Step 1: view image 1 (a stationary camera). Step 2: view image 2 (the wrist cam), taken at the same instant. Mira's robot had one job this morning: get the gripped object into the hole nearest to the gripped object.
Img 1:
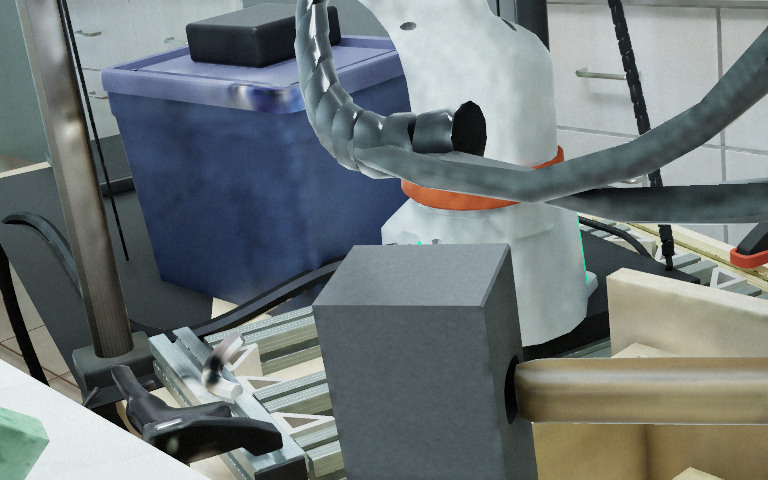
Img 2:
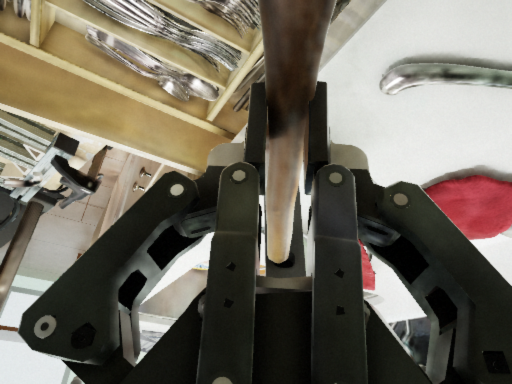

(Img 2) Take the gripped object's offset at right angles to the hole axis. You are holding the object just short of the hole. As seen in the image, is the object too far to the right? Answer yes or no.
No
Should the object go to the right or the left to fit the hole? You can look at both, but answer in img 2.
It should go to the right.
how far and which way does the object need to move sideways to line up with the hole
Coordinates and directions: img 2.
4.7 mm right
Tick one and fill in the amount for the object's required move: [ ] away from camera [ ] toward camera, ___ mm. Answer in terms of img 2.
Toward camera, 2.6 mm
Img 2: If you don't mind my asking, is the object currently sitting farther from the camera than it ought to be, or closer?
farther
